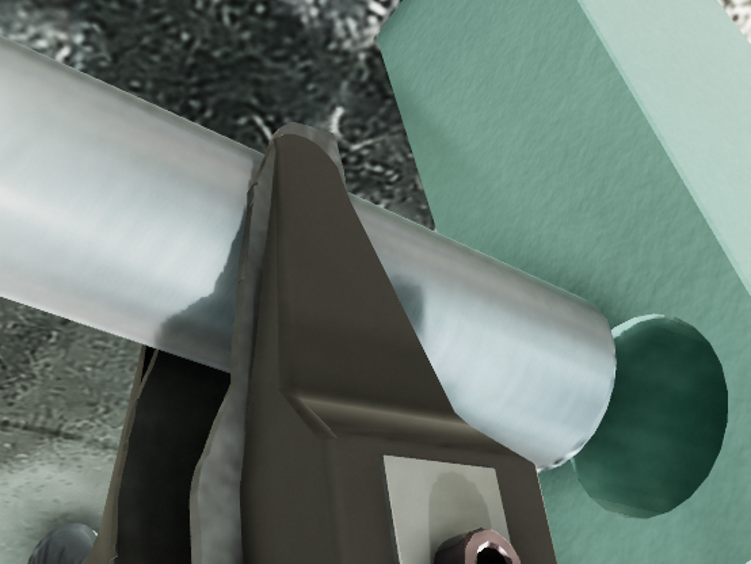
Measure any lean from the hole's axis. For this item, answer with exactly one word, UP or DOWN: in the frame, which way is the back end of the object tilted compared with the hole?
UP
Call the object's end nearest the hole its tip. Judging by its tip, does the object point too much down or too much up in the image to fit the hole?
down
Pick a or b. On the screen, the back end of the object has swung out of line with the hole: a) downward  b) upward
b
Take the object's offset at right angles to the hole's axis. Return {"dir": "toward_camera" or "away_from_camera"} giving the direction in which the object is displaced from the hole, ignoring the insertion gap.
{"dir": "away_from_camera"}
